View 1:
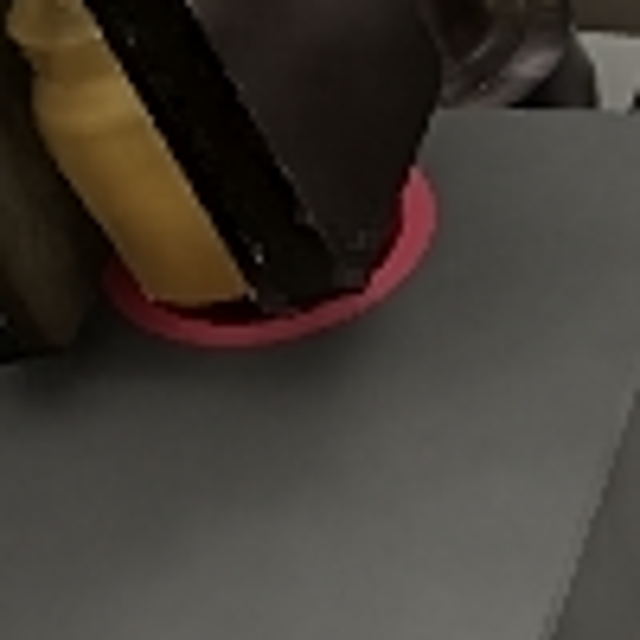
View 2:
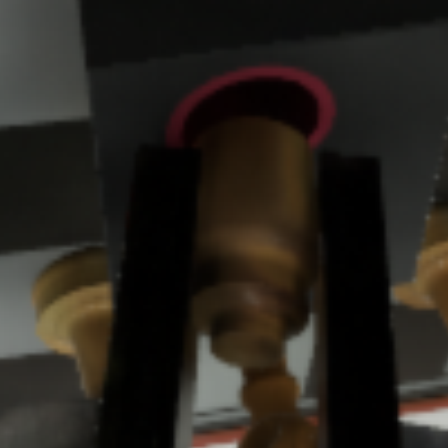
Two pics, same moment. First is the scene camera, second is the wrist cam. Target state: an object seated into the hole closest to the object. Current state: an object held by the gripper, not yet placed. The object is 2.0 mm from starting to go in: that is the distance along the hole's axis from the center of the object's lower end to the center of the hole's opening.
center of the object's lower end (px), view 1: [247, 232]
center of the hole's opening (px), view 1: [266, 235]
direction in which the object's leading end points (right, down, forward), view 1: [0.37, 0.74, 0.55]
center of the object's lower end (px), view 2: [253, 151]
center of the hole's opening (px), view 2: [251, 125]
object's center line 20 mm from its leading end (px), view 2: [248, 318]
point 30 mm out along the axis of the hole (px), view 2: [321, 384]
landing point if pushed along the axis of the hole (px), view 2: [249, 137]
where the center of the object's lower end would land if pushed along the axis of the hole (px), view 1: [254, 258]
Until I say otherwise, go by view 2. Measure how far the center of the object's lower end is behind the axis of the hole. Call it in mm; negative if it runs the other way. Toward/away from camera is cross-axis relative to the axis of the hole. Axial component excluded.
+2.2
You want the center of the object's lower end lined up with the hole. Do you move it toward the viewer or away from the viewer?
toward
